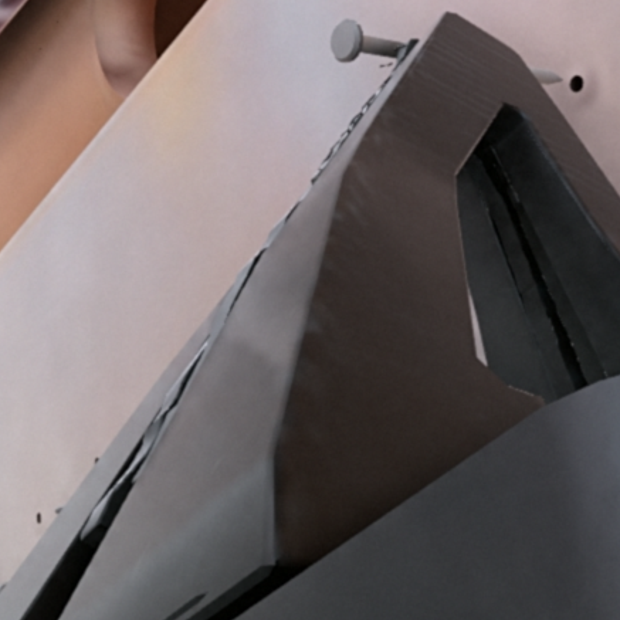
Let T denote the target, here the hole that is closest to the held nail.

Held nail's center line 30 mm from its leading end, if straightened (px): [403, 49]
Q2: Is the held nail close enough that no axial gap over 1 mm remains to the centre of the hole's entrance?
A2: Yes
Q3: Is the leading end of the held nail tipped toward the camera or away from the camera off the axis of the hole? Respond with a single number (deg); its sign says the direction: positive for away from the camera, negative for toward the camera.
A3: -1
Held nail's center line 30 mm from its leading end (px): [400, 50]
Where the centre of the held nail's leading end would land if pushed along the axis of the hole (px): [563, 80]
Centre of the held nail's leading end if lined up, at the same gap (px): [574, 83]
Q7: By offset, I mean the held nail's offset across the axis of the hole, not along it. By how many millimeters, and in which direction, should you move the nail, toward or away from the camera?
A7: 2 mm toward the camera
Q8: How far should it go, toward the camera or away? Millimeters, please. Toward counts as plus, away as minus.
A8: +2 mm
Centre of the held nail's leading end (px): [561, 79]
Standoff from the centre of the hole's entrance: 0 mm
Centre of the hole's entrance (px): [576, 83]
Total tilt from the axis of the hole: 1°
